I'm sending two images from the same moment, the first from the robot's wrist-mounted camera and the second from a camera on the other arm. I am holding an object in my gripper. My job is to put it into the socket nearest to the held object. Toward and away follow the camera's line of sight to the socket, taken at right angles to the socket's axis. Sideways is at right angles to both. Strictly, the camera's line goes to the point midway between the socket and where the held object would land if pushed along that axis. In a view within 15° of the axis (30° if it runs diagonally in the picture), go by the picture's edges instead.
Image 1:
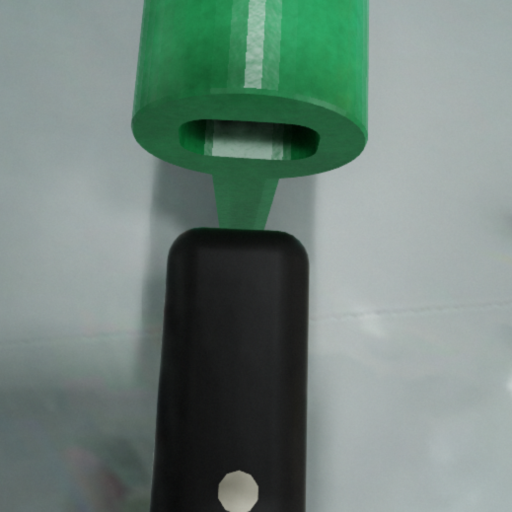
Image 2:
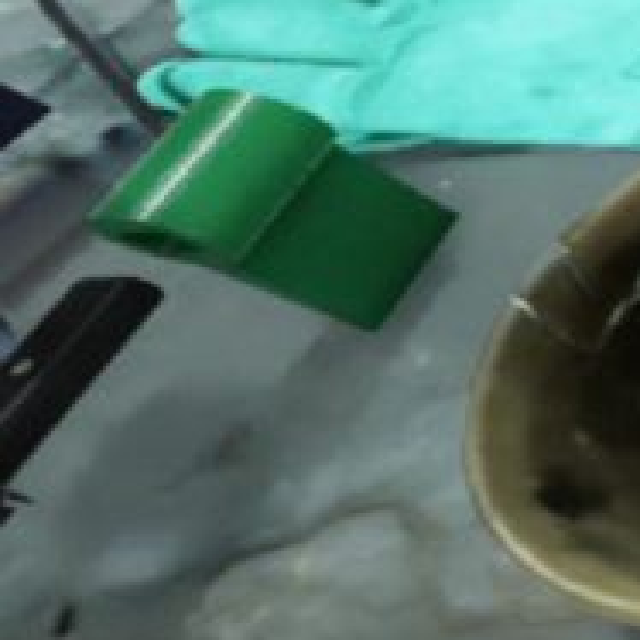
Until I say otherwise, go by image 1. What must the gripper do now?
It's lined up and straight, so push it straight in.
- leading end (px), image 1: (239, 235)
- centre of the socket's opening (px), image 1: (248, 140)
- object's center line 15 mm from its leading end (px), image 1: (233, 358)
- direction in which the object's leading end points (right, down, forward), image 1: [0.05, -0.92, 0.38]
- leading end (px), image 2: (128, 280)
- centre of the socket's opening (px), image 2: (162, 243)
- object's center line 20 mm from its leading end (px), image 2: (73, 343)
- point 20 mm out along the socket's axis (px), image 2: (109, 304)
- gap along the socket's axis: 12.4 mm
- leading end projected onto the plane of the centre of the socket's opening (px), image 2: (161, 243)
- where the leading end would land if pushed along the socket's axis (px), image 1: (244, 140)

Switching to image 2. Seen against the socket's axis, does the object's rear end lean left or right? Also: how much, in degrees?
0°

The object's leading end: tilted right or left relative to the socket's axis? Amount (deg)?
0°
